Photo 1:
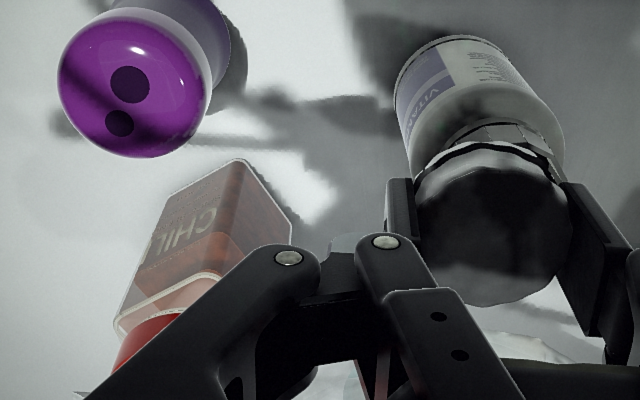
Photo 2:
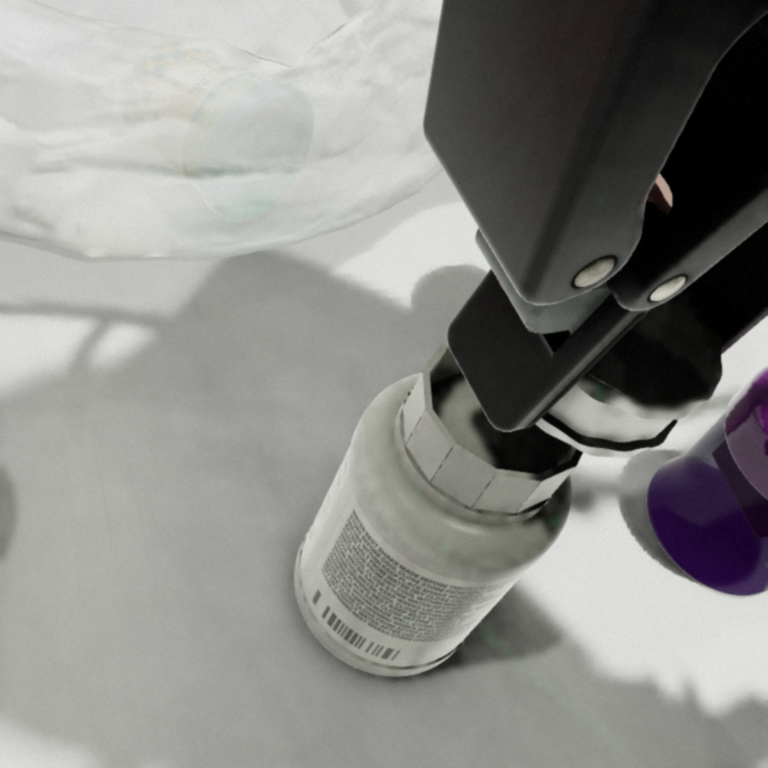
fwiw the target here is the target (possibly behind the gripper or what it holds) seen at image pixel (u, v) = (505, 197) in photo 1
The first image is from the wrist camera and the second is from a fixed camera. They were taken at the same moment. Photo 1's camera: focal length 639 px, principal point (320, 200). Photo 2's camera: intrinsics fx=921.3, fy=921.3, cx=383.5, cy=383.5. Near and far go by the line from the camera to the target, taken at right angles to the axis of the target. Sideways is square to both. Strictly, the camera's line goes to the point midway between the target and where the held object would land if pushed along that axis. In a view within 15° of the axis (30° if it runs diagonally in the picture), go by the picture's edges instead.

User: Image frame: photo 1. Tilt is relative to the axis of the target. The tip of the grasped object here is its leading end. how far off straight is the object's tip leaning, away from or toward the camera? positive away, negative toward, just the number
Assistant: +5°
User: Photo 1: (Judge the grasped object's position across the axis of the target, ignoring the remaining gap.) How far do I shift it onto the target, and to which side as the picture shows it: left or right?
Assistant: 7 mm to the right
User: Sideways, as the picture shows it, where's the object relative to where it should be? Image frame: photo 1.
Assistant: Too far left
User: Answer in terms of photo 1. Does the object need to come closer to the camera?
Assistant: No.
